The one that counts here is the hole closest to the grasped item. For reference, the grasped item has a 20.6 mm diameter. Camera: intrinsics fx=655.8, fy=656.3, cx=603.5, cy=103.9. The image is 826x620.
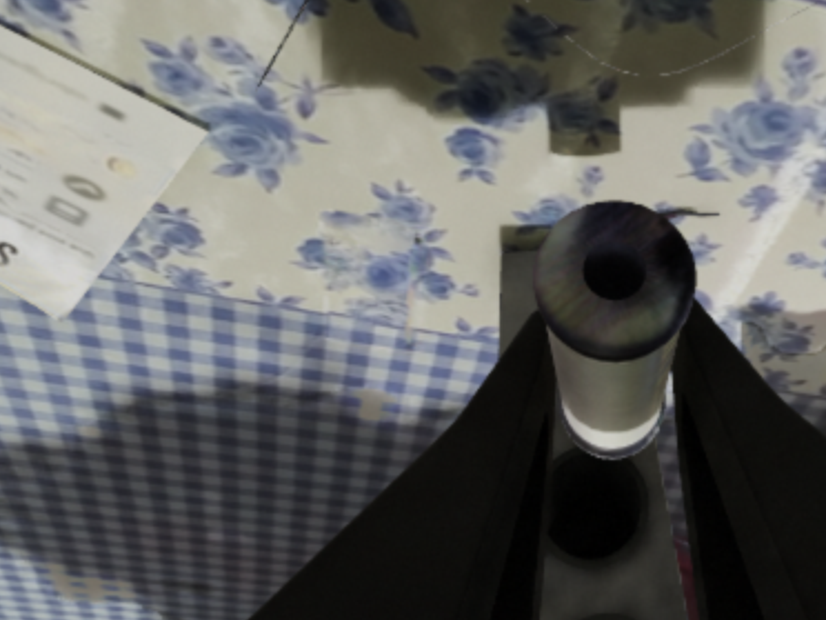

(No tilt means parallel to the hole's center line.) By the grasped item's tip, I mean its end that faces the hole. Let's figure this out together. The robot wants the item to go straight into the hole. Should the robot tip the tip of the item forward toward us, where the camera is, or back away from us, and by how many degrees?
Forward toward us, 17 degrees.
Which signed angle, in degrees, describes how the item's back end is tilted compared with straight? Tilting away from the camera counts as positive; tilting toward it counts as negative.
-17°
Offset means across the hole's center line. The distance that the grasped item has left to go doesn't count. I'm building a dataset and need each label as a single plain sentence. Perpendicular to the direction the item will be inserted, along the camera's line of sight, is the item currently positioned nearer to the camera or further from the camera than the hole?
It is positioned further from the camera.
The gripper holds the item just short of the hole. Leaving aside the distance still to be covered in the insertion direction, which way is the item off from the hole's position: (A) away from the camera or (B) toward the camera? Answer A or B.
A
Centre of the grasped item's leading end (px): [612, 400]
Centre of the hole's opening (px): [591, 502]
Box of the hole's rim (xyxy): [541, 452, 641, 559]
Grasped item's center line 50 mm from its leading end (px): [613, 298]
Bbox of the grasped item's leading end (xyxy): [559, 347, 664, 459]
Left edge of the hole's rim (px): [540, 504]
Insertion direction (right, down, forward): [0.01, 0.83, 0.56]
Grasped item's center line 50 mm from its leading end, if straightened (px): [610, 211]
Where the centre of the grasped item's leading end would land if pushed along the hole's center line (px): [612, 480]
